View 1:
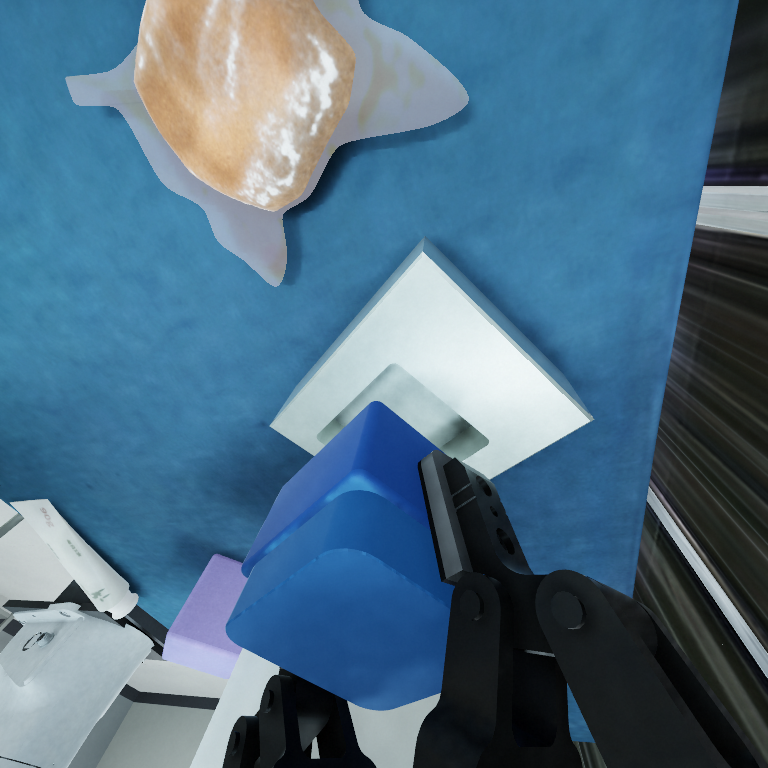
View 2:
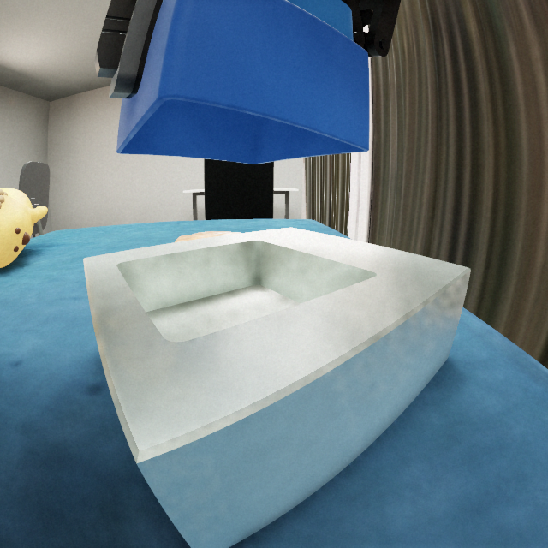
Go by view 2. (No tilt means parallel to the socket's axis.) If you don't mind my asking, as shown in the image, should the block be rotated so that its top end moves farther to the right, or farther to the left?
Its top end should move 3° farther to the left.
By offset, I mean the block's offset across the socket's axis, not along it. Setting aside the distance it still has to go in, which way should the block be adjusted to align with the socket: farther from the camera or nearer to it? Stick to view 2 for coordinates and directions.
Nearer
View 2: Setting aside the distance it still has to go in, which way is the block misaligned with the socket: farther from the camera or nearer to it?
Farther
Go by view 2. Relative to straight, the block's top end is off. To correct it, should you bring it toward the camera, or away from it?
toward
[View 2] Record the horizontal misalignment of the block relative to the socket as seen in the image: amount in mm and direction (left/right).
0.8 mm left
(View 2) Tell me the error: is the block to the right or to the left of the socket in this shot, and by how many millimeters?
To the left, 0.8 millimeters
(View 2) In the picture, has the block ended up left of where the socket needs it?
Yes
